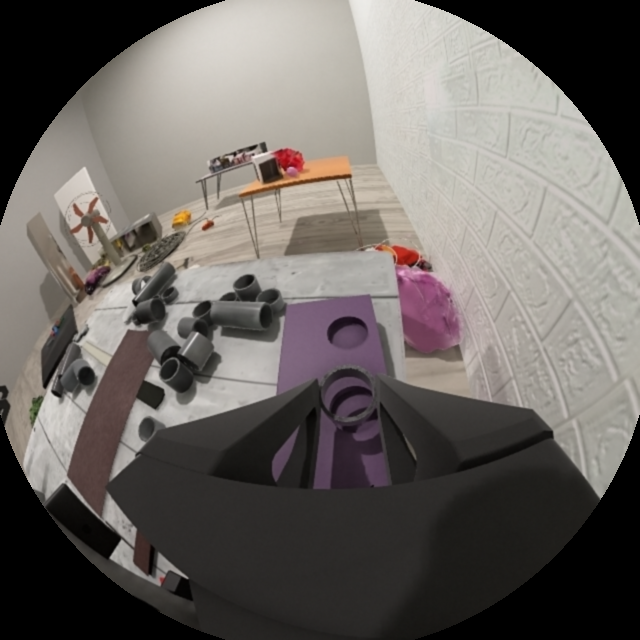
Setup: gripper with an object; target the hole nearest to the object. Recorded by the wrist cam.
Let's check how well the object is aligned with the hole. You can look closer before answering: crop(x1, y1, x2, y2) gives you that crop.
crop(290, 340, 390, 440)
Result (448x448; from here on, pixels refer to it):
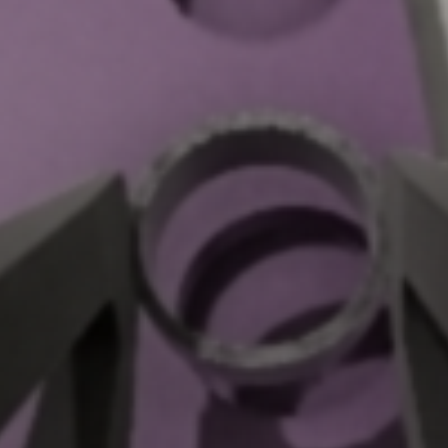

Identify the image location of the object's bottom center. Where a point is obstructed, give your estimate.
(262, 264)

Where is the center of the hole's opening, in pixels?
(289, 307)

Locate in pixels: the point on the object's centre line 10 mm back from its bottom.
(257, 236)

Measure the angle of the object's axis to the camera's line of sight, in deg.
17

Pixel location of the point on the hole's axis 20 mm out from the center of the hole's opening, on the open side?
(282, 244)

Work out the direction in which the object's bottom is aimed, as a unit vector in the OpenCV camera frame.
[0.16, 0.59, 0.79]

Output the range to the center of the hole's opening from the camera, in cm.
12.9 cm

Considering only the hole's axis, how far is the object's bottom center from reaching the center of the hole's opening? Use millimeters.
14.7 mm

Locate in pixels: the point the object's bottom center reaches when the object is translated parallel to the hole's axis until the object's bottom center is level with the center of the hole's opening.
(270, 308)

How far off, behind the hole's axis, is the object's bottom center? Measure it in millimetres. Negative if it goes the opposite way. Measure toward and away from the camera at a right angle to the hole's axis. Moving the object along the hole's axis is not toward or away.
0.3

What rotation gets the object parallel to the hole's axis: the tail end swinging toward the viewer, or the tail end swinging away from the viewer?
away

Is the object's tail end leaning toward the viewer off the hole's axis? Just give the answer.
yes
